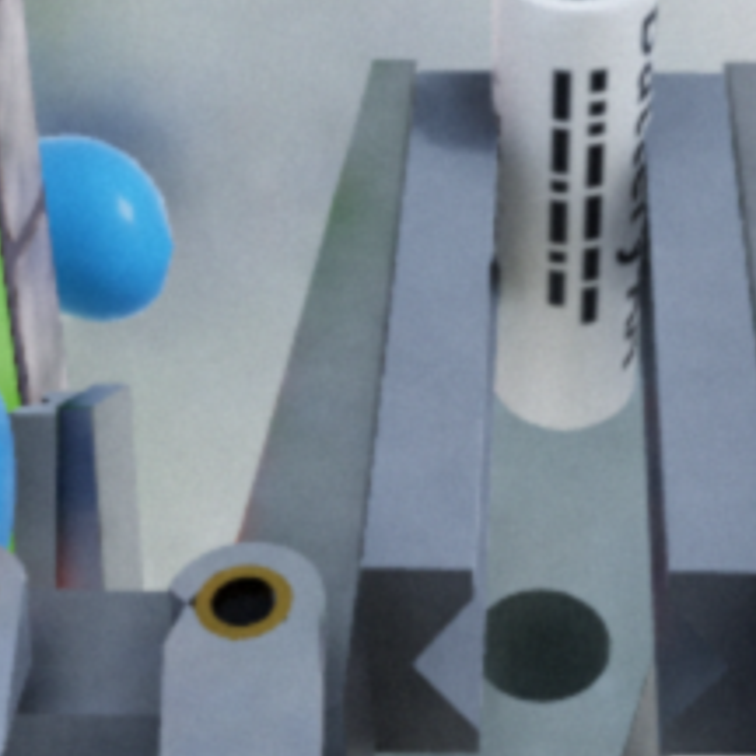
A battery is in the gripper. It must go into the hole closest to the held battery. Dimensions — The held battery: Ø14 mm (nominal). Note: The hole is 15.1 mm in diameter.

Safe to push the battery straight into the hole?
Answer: No. Shift the battery 0.2 cm left and 0.5 cm towards the camera. Then guide it straight in.
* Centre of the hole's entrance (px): [541, 644]
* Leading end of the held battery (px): [563, 391]
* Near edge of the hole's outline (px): [539, 702]
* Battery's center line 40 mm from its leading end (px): [573, 63]
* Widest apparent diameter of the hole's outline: 139 px
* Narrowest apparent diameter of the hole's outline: 113 px
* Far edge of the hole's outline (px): [542, 589]
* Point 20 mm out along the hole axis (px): [543, 520]
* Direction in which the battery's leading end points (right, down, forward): [-0.01, 0.79, 0.61]
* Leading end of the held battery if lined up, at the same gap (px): [545, 425]
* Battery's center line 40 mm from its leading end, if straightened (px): [571, 65]
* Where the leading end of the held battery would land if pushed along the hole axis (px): [557, 609]
